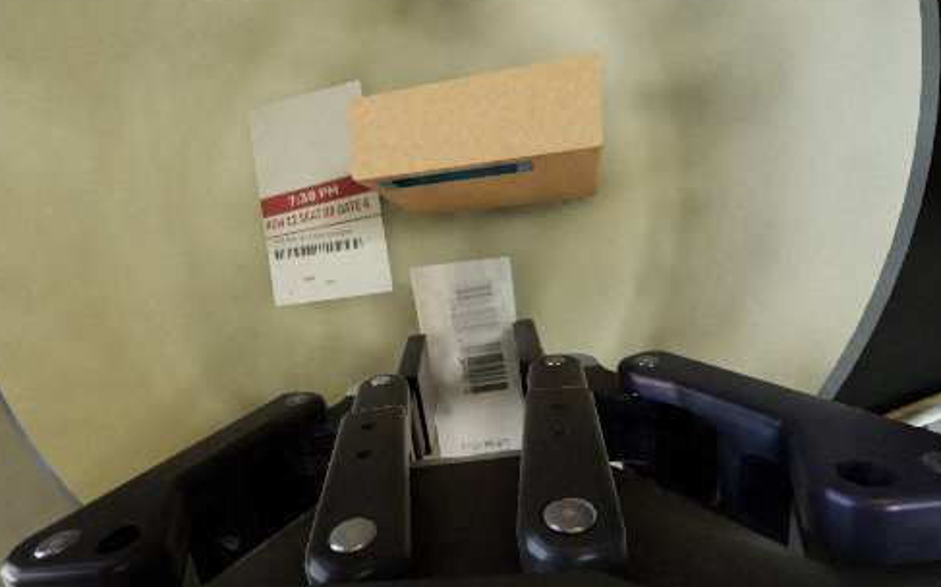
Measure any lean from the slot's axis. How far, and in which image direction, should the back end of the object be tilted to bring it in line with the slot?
3.8° to the left
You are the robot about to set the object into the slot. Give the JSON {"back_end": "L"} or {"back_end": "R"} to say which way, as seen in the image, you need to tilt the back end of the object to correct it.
{"back_end": "L"}
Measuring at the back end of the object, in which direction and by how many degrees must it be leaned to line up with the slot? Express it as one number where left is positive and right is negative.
+3.8°
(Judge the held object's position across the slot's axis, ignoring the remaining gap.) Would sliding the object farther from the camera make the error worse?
Yes
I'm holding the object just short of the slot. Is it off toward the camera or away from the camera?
It's off away from the camera.
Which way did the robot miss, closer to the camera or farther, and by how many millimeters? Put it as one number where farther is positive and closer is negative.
+9.8 mm
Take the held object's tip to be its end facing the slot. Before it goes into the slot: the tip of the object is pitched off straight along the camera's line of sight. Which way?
Toward the lens
